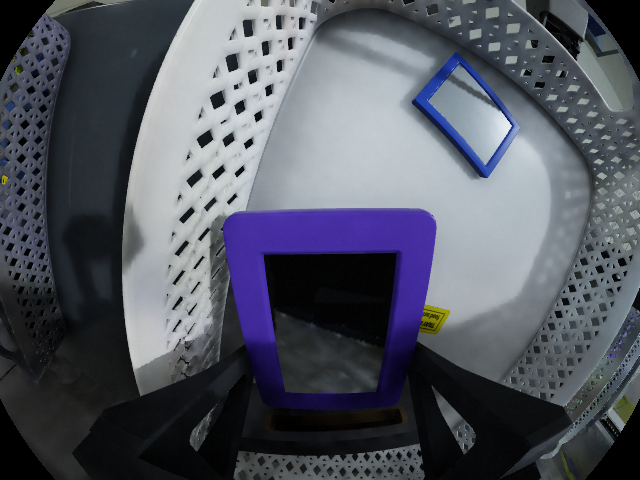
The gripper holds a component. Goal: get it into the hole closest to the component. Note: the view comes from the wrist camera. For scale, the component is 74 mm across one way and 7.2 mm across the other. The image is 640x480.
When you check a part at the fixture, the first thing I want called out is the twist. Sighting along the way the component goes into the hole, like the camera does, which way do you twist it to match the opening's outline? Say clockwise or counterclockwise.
counterclockwise

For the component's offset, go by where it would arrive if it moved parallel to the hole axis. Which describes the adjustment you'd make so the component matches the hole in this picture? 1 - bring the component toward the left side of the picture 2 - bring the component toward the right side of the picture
2

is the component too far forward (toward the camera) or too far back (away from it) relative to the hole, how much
too far back, 1.8 mm
